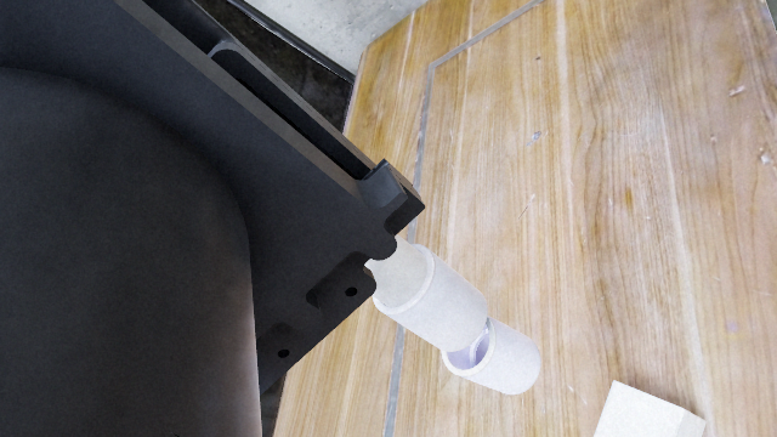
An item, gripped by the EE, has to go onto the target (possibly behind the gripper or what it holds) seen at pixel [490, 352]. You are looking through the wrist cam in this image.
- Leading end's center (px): (457, 318)
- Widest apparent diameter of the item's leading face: 70 px
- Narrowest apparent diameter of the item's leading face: 53 px
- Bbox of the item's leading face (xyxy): [429, 286, 488, 352]
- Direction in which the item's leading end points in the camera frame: [0.64, 0.52, 0.57]
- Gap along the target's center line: 3.78 cm
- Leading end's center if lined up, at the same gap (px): (444, 331)
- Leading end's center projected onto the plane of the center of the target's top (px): (502, 340)
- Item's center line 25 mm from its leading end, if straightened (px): (423, 301)
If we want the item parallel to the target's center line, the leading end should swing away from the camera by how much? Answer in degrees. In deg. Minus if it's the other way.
-1
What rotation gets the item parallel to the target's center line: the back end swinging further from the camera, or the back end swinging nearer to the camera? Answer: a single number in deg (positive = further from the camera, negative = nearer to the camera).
1
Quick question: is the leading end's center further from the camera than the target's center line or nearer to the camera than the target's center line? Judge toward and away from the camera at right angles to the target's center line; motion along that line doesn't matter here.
Nearer
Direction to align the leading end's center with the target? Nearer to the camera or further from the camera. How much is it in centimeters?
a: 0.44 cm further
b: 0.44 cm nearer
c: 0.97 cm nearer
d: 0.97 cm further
a
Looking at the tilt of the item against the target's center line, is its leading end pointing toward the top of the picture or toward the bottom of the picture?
Down
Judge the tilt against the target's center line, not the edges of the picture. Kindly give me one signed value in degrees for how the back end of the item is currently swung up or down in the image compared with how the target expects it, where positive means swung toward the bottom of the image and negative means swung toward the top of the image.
-7°
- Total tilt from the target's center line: 7°
